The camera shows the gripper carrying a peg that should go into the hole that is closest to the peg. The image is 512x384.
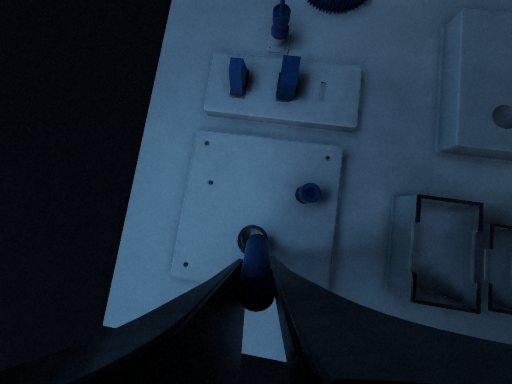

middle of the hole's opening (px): (252, 240)
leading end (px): (257, 244)
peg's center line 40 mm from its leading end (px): (256, 281)
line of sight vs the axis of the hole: 11°
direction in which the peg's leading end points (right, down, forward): [0.03, -0.11, 0.99]
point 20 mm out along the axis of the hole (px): (250, 247)
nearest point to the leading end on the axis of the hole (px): (252, 241)
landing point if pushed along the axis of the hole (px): (257, 243)
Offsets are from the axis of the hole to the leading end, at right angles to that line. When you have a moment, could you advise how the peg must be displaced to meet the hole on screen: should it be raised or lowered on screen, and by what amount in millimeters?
Raised, 2.1 mm
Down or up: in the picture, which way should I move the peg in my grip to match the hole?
up
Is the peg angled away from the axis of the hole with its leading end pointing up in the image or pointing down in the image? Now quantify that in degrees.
up, 12°
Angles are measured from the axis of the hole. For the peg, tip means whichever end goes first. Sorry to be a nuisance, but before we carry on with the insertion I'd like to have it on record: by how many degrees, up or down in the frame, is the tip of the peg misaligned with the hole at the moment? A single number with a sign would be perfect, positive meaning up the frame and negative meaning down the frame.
+12°
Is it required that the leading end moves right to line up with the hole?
no
